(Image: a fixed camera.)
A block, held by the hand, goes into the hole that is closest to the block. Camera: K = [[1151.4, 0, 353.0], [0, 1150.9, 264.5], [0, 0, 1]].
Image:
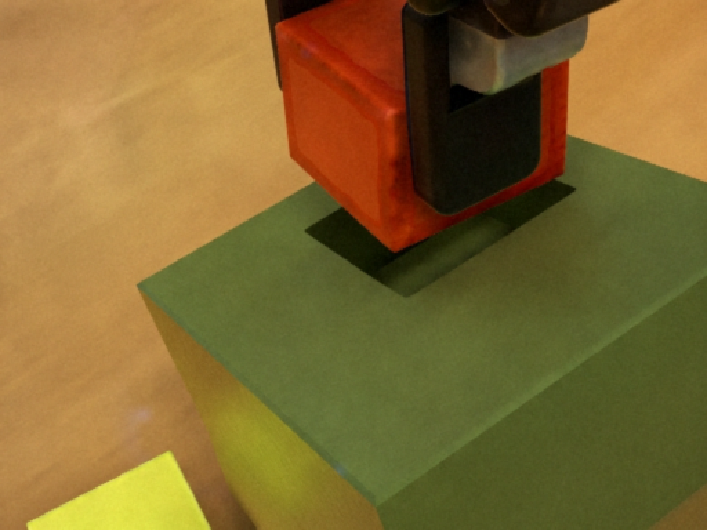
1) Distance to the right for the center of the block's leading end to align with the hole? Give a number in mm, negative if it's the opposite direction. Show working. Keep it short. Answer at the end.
Leading end at (422, 167), hole at (433, 211)
Gap along the axis ≈ 9.7 mm
Pushed straight in, it lands at (436, 210)
Its miss has a component of 2.8 px to the right
Scale that way ≈ 5.3 px/mm
Offset = 2.8 / 5.3 = 0.5 mm
Final answer: -0.5
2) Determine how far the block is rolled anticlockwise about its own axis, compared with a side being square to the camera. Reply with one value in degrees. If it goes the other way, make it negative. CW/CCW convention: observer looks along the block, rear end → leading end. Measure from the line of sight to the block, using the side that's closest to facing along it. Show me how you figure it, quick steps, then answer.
Across its leading end, its midline runs from (336, 204) to (503, 132)
Square to the camera, that would run from (320, 171) to (525, 162)
So it's rolled about 34° anticlockwise
Final answer: 34
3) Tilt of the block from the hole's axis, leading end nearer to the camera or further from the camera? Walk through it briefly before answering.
Leading end at (422, 167)
10 mm back along its center line: (420, 121)
If it were straight, that would be at (407, 120)
The difference has a component of 3.3 px nearer to the camera
At about 2.34 px/mm, that's 3.3 / 2.34 = 1.4 mm
Its rear end leans asin(1.4 / 10) = 8° that way, so its leading end points further from the camera
Final answer: further
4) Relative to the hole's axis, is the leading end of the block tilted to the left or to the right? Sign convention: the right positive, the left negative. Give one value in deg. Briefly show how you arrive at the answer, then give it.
Leading end at (422, 167)
10 mm back along its center line: (420, 121)
If it were straight, that would be at (407, 120)
The difference has a component of 12.0 px to the right
At about 5.57 px/mm, that's 12.0 / 5.57 = 2.2 mm
Its rear end leans asin(2.2 / 10) = 13° that way, so its leading end points to the left
Final answer: -13
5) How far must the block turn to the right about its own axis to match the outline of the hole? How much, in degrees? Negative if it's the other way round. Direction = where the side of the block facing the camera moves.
1
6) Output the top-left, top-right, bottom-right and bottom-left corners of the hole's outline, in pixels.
(299, 231), (455, 139), (579, 189), (406, 299)
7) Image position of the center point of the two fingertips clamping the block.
(400, 138)
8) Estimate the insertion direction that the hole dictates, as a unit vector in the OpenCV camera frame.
[0.30, 0.81, 0.51]
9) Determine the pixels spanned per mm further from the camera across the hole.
2.6
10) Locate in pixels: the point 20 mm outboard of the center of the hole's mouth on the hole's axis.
(404, 119)
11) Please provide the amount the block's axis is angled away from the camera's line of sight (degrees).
56°
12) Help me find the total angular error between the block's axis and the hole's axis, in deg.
15°
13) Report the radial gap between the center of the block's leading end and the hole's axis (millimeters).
0.5 mm
